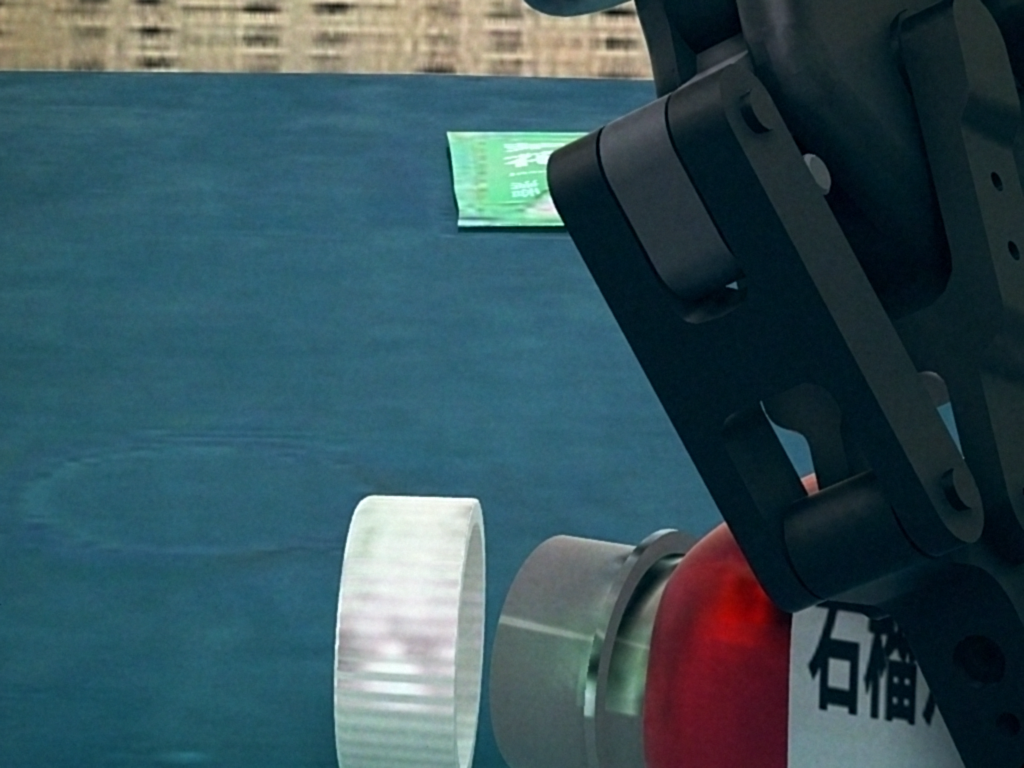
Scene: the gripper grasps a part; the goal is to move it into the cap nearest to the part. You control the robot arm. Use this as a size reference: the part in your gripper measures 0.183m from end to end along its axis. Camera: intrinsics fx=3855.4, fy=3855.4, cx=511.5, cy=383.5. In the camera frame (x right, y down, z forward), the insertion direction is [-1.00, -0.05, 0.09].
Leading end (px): (547, 655)
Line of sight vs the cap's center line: 85 degrees
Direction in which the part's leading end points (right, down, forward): [-0.88, -0.12, 0.46]
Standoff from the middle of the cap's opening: 11 mm
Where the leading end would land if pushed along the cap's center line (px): (470, 651)
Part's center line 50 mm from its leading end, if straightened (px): (918, 675)
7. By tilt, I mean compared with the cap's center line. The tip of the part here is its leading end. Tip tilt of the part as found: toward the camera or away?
As found, the tip is tilted 22° away from the camera.
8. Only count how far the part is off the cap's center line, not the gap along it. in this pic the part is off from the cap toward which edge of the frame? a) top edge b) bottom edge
b
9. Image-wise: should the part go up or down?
Up
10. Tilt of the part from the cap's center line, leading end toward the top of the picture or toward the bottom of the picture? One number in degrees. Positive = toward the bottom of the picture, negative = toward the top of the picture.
-6
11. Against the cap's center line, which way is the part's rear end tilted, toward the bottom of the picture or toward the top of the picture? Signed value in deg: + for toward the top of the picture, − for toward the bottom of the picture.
-6
